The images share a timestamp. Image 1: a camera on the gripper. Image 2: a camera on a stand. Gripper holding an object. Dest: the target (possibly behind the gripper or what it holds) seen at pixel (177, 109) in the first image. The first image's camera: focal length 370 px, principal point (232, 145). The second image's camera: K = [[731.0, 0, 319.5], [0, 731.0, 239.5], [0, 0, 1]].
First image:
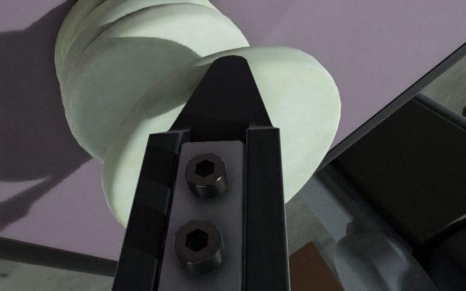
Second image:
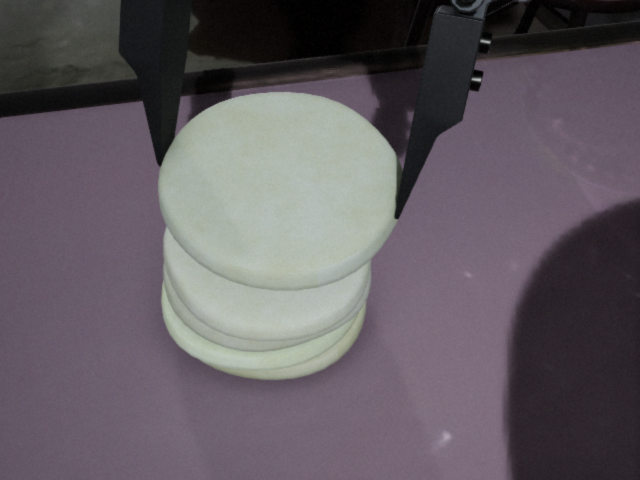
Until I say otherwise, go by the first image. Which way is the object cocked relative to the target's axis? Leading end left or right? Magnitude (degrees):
1° left
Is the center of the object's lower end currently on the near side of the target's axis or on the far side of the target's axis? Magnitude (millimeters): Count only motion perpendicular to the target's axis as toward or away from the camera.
5.2 mm to the near side
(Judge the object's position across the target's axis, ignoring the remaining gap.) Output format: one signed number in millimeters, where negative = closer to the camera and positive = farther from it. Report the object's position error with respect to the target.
-5.2
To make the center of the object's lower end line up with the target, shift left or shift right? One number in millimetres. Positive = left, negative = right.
7.9
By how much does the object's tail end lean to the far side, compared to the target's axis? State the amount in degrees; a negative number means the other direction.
0
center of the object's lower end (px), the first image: (226, 150)
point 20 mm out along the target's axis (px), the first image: (195, 144)
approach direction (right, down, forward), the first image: [-0.41, -0.67, 0.62]
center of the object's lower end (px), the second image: (281, 191)
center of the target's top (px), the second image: (268, 238)
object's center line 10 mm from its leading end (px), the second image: (281, 168)
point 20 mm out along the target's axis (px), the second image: (268, 199)
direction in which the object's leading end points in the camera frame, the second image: [-0.04, 0.62, 0.78]
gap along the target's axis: 32.8 mm
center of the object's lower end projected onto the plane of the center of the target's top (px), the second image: (281, 257)
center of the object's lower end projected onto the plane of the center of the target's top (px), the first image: (191, 90)
